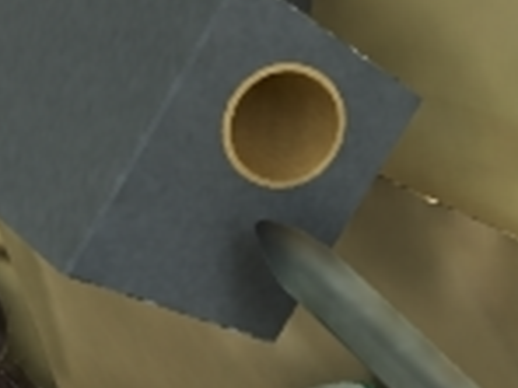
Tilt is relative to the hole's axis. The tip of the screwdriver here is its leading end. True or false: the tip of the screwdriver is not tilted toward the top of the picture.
False
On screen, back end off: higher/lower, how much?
Lower, 5°
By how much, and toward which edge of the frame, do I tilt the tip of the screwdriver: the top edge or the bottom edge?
5° toward the bottom edge
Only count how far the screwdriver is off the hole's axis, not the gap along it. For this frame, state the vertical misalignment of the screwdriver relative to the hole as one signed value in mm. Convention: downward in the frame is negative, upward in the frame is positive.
-9.8 mm
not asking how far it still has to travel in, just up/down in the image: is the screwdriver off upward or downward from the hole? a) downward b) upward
a
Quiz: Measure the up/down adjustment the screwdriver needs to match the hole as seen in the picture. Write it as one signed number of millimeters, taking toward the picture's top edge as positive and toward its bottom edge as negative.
+9.8 mm
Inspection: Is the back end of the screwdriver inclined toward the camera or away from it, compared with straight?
The back end is inclined 8° away from the camera.
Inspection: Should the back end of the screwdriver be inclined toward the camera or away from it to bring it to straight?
The back end should be inclined 8° toward the camera.
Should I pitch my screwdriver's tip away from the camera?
Yes.
